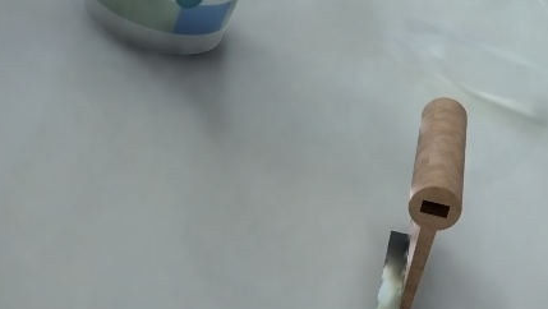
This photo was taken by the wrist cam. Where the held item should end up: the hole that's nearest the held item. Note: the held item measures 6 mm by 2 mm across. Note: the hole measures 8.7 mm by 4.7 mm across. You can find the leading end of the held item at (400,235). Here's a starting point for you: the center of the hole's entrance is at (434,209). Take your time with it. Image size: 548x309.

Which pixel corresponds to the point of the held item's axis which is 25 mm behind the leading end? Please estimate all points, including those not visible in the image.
(391,287)

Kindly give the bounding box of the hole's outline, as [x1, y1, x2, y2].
[419, 199, 450, 218]

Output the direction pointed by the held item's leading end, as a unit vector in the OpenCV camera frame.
[0.08, -0.52, 0.85]

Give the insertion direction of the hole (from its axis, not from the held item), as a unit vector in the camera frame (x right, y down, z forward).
[0.07, -0.55, 0.83]

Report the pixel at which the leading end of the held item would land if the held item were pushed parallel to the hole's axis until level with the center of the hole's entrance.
(407,191)

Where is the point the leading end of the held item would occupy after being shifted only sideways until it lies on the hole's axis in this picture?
(430,254)

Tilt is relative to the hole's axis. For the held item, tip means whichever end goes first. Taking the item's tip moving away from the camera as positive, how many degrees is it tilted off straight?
2.1°

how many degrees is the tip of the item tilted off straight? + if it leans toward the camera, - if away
-2.1°

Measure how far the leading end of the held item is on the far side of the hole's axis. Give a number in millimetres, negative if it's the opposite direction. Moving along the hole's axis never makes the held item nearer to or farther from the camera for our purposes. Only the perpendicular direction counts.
-5
